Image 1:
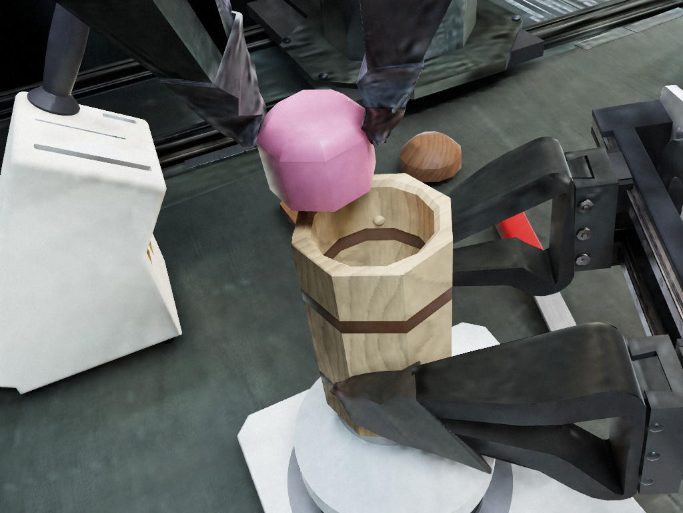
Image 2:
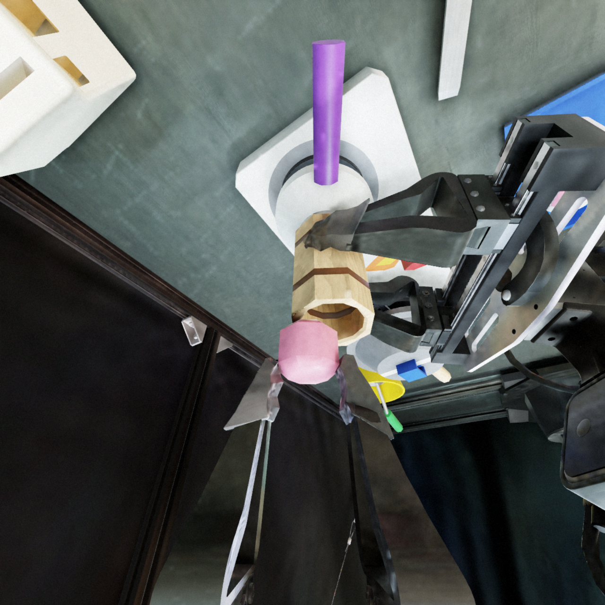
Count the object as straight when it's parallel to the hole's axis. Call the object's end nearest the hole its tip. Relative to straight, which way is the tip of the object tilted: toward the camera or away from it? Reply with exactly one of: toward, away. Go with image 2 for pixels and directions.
toward
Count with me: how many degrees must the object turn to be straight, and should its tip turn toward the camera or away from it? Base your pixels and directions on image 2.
6 degrees, away from the camera.
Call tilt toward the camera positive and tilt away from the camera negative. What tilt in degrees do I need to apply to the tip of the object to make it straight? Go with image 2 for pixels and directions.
-6°
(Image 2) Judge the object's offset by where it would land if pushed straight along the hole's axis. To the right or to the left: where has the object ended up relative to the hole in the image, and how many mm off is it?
To the left, 12.3 mm
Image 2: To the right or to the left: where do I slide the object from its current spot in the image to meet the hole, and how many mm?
To the right, 12.3 mm
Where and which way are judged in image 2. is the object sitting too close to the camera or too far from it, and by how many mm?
too close to the camera, 6.9 mm
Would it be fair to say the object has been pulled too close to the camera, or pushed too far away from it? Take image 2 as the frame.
pulled
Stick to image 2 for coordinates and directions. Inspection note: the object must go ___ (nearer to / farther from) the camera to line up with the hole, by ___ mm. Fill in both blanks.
Farther from, 6.9 mm
